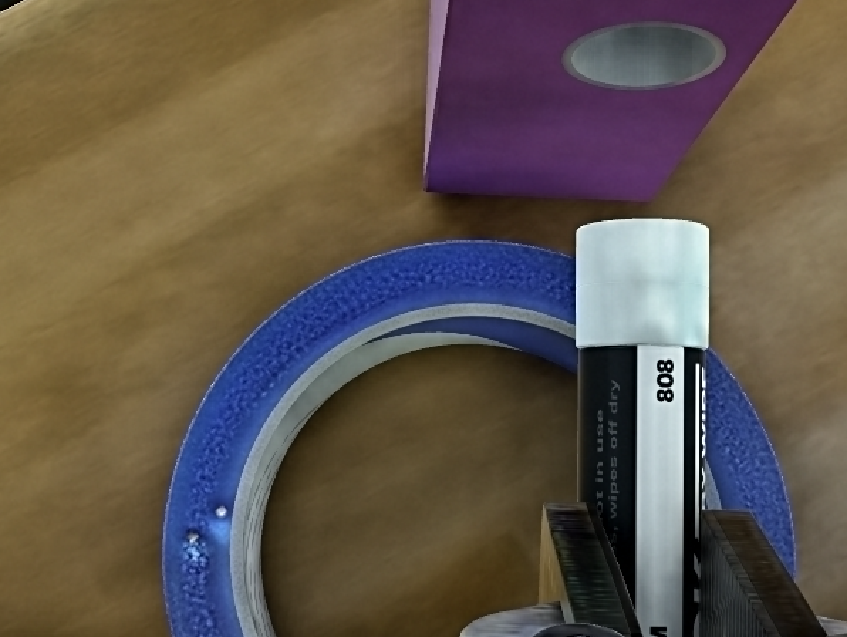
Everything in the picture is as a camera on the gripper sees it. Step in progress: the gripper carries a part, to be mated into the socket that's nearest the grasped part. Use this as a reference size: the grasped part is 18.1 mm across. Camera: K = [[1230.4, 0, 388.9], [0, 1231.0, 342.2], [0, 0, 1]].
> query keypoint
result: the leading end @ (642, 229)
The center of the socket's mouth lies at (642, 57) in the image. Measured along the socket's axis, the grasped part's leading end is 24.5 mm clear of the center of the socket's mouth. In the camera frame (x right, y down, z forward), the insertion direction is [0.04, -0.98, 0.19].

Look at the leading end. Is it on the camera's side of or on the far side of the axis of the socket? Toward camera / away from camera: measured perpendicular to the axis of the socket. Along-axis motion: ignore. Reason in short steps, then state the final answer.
Leading end at (642, 229), socket at (642, 57)
Gap along the axis ≈ 24.5 mm
Pushed straight in, it lands at (642, 64)
Its miss has a component of 6.8 px away from the camera
Scale that way ≈ 2.93 px/mm
Offset = 6.8 / 2.93 = 2.3 mm
Answer: Far side
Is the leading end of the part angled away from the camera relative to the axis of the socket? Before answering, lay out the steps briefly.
If it were straight, the part would be seen about 73° from end-on
It's seen about 81° from end-on
Its rear end leans 81 - 73 = 8° away from the camera, so its leading end points towards the camera
Answer: No
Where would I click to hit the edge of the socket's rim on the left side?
(571, 61)
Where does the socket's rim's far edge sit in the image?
(642, 86)
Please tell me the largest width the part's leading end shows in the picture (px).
132 px
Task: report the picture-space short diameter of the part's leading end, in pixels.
21 px
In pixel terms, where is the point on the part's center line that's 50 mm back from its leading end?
(640, 592)
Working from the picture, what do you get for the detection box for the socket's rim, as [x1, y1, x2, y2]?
[571, 26, 715, 86]
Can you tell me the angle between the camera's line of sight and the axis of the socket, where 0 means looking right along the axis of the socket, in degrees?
66 degrees
